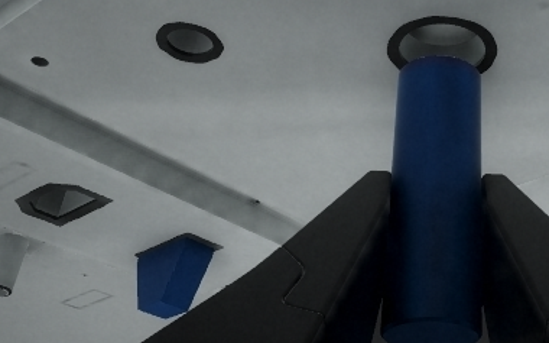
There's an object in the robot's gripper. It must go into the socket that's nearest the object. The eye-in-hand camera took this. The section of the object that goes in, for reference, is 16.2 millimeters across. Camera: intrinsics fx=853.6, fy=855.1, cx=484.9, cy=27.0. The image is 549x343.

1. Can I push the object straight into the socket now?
Yes. It's lined up and straight, so push it straight in.
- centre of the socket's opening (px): (442, 50)
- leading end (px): (439, 77)
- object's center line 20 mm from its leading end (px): (436, 169)
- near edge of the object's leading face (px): (440, 53)
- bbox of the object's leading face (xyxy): [398, 53, 481, 100]
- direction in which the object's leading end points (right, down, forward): [-0.01, -0.79, 0.61]
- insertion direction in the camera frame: [-0.01, -0.78, 0.62]
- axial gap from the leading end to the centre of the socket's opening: 6.4 mm
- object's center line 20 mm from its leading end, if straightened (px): (437, 168)
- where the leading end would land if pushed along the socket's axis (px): (440, 51)
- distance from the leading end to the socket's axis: 0.4 mm
